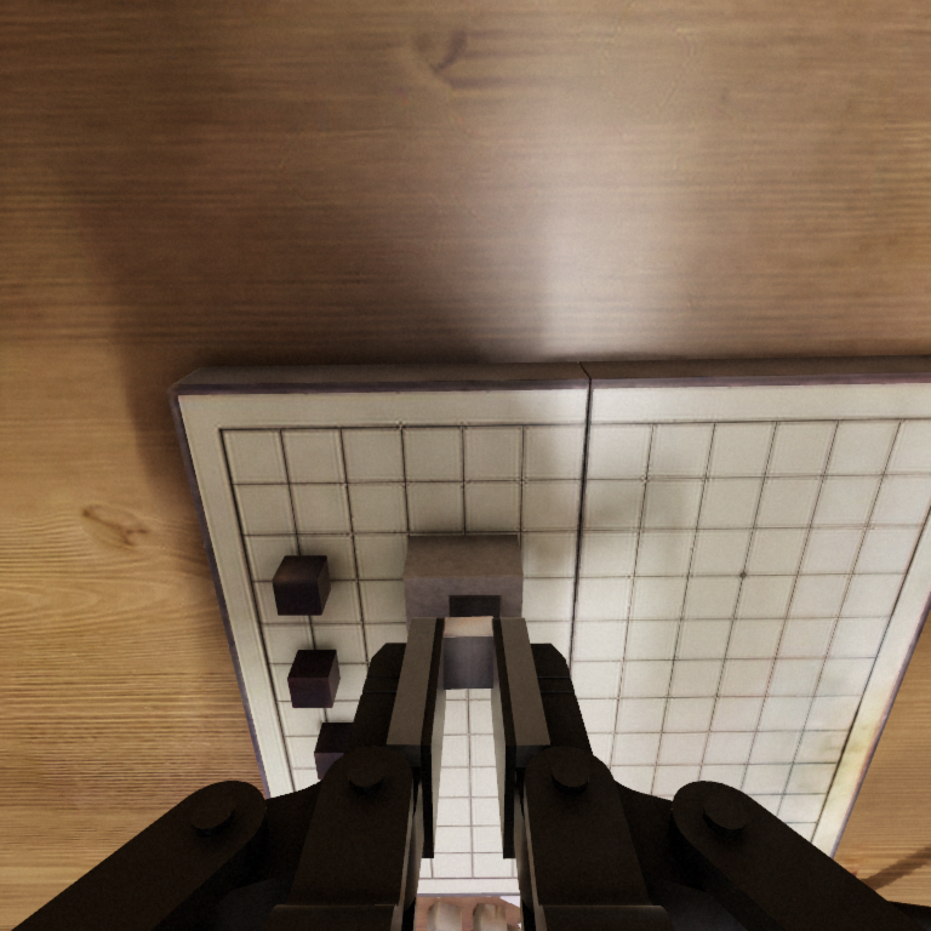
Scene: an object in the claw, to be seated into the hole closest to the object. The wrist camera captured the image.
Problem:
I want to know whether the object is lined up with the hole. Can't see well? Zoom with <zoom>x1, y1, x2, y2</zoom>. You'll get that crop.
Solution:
<zoom>380, 600, 520, 740</zoom>
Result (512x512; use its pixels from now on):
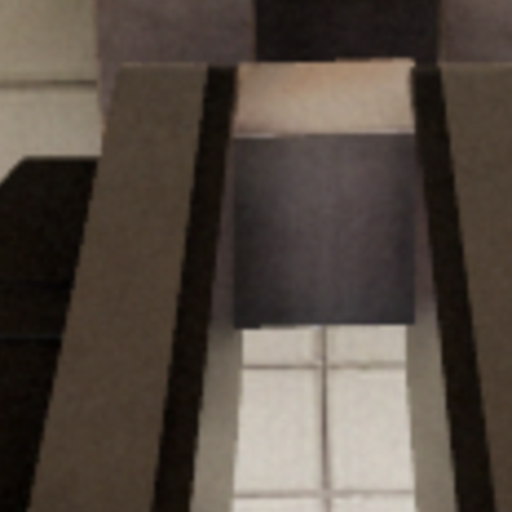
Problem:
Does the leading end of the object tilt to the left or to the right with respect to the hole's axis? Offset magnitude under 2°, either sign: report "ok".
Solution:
ok
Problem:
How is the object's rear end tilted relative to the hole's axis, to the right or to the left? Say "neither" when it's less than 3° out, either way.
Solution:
neither
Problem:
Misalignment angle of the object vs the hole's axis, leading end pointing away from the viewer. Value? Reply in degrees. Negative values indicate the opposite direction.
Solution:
18.3
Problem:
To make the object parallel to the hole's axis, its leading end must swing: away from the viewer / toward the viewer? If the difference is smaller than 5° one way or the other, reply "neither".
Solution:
Toward
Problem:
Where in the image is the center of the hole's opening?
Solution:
(347, 61)
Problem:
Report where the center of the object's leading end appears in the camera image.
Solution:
(323, 150)
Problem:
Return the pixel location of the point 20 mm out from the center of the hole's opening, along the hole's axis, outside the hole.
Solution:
(351, 304)
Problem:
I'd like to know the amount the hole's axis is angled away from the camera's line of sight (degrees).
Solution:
39.1°
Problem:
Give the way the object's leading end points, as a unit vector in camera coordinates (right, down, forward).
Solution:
[0.01, -0.11, 0.99]
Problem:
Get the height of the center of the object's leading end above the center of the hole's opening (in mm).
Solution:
8 mm
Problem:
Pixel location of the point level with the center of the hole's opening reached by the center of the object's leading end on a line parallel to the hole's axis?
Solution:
(323, 66)
